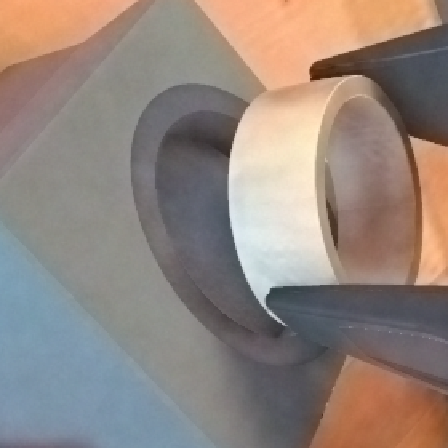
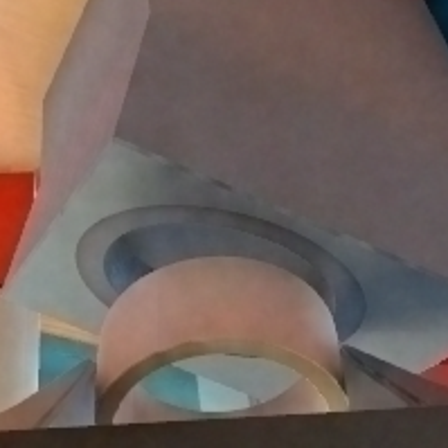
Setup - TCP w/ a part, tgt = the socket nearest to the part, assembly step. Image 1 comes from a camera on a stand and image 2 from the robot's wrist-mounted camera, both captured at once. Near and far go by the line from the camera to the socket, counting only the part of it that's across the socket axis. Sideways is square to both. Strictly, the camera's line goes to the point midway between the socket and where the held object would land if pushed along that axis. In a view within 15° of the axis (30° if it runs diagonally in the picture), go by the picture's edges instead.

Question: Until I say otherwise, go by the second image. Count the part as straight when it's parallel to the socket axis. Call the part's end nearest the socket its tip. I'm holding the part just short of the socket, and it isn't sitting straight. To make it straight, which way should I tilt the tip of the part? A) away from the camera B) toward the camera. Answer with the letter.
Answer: B
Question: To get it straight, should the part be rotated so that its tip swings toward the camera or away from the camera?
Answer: Toward the camera
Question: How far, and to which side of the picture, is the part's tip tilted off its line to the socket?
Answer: 10° to the left
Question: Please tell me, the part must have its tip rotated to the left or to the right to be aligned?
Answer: To the right.
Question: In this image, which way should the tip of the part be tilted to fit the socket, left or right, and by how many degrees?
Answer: Right, 10 degrees
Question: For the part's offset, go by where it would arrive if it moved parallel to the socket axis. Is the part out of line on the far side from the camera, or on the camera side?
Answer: On the camera side, 0.8 mm.
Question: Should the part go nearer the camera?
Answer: No
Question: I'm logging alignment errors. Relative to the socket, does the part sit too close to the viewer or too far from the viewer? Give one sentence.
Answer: It sits too close to the viewer.
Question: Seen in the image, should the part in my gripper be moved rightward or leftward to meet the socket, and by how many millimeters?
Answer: Leftward, 1.6 mm
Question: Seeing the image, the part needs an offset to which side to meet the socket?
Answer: The left
